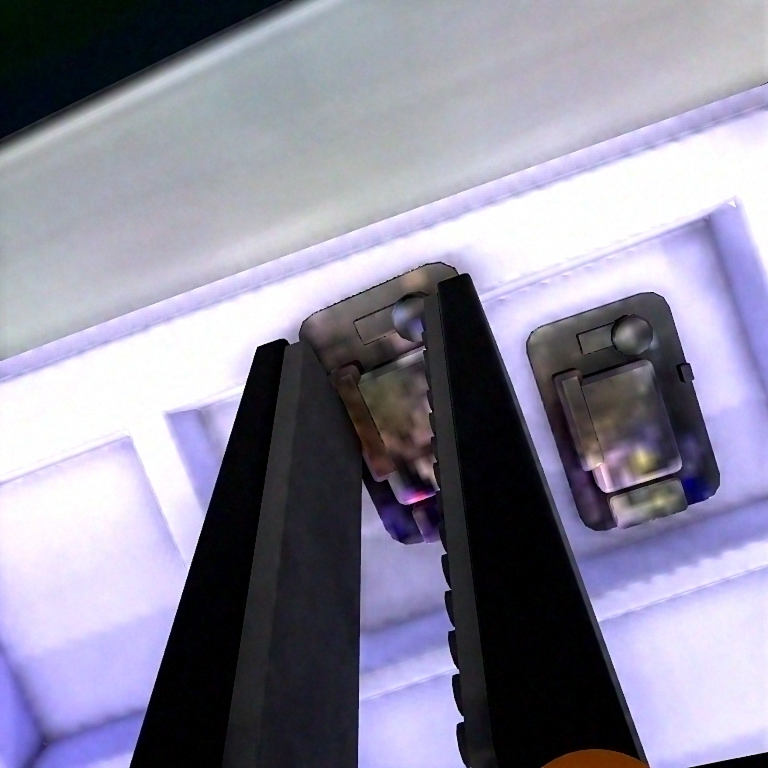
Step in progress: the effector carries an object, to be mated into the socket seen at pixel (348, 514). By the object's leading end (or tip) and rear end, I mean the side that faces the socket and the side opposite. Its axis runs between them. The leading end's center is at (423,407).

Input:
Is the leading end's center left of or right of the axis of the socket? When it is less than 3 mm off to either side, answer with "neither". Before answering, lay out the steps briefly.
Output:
Leading end at (423,407), socket at (348,514)
Gap along the axis ≈ 13.0 mm
Pushed straight in, it lands at (423,396)
Its miss has a component of 74.4 px right
Scale that way ≈ 5.87 px/mm
Offset = 74.4 / 5.87 = 12.7 mm
So: Right

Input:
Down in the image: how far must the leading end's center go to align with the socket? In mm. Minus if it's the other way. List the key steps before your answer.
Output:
Leading end at (423,407), socket at (348,514)
Gap along the axis ≈ 13.0 mm
Pushed straight in, it lands at (423,396)
Its miss has a component of 119.5 px up in the image
Scale that way ≈ 5.76 px/mm
Offset = 119.5 / 5.76 = 20.7 mm
So: 20.7

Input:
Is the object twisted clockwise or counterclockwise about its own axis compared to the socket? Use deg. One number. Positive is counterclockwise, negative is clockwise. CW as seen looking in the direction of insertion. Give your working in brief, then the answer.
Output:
Across its leading end, its midline runs from (345,438) to (504,375)
Matched to the socket, that would run from (344,435) to (505,379)
So it's rolled about 3° counterclockwise
So: 3

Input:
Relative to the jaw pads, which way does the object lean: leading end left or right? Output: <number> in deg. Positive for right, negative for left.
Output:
-2

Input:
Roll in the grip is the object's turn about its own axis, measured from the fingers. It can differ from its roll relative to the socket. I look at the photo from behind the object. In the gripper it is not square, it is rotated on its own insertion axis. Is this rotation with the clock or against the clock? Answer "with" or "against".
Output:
against

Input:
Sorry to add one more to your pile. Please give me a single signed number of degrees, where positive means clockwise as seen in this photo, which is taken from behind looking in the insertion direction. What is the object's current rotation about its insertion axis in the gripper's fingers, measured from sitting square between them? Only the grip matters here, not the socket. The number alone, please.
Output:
-4

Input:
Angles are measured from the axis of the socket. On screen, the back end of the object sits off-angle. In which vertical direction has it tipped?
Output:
Down

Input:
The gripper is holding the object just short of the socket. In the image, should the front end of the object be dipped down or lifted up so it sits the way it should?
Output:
down
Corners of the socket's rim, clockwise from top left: (162,412), (421,314), (533,615), (281,701)
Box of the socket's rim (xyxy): [162, 314, 533, 701]
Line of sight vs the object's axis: 16°
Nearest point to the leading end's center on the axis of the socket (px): (340,538)
